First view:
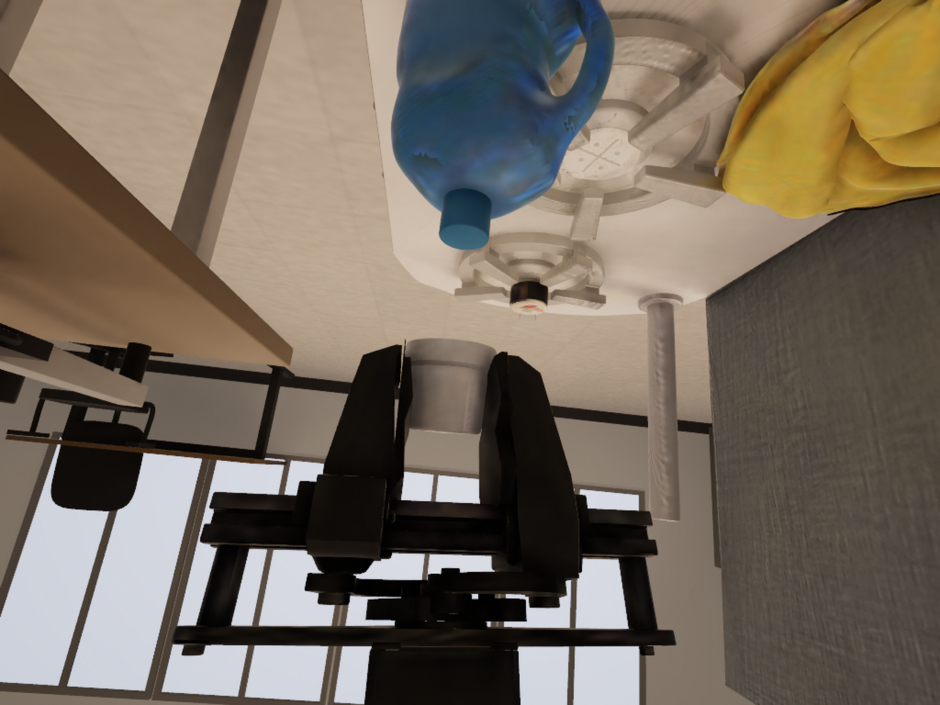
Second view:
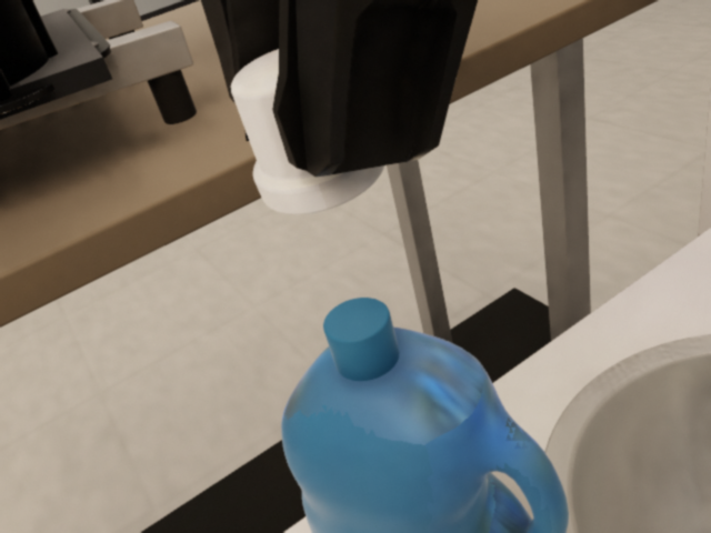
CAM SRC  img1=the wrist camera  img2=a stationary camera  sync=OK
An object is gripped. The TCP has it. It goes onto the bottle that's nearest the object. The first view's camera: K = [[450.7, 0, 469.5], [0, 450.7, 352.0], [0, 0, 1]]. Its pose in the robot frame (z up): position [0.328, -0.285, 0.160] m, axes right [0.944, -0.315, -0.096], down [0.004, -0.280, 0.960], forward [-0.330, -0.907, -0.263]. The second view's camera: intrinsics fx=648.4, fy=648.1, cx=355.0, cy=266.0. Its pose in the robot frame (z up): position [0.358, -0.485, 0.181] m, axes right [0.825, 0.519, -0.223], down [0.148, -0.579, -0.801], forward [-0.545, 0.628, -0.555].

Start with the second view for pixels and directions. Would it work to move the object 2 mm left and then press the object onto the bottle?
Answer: No. Tilt the object's back end 4° right and 3° away from the camera, pivoting on its leading end. Then make that move, and slide it straight on.
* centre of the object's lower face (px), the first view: [451, 347]
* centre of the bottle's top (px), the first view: [463, 238]
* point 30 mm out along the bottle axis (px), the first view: [453, 331]
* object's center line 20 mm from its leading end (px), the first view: [445, 418]
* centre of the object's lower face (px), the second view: [323, 176]
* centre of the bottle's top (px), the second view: [355, 317]
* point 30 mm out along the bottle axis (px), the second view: [322, 204]
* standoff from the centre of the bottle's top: 35 mm
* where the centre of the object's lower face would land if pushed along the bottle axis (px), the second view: [362, 313]
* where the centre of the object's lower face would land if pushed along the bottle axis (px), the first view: [464, 235]
